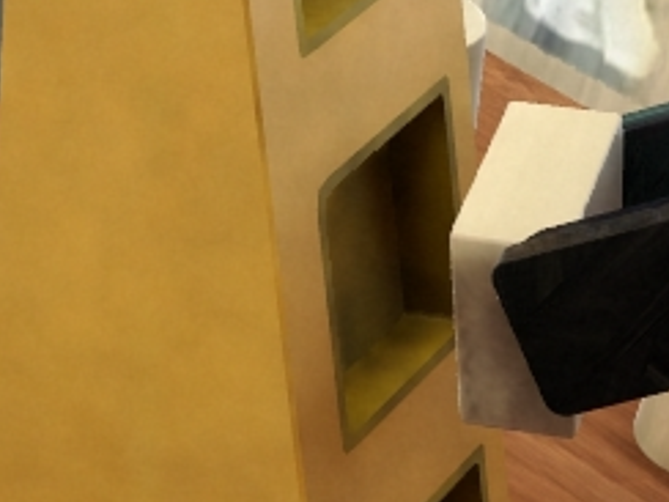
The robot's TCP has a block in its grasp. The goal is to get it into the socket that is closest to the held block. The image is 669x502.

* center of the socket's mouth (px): (396, 262)
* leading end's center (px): (483, 261)
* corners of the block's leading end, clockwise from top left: (508, 98), (517, 287), (458, 427), (447, 233)
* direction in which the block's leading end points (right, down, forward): [-0.95, -0.10, 0.30]
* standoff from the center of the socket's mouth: 13 mm
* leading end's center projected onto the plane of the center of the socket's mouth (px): (389, 249)
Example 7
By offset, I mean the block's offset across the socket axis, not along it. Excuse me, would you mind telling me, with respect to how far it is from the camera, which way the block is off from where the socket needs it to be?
Too near the camera
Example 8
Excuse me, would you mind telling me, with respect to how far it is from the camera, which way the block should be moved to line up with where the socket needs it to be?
Farther from the camera
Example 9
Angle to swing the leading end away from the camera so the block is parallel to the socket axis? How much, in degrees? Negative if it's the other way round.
11.5
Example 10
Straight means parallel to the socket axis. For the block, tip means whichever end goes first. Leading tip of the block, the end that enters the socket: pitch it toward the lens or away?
Away
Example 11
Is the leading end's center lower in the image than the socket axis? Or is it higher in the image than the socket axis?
higher
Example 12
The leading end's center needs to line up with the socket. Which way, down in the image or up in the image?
down
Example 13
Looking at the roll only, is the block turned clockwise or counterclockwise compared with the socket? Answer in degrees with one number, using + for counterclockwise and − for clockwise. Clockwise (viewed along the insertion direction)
9.3
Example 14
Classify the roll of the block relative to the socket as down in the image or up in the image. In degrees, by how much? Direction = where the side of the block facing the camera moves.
down, 9.3°
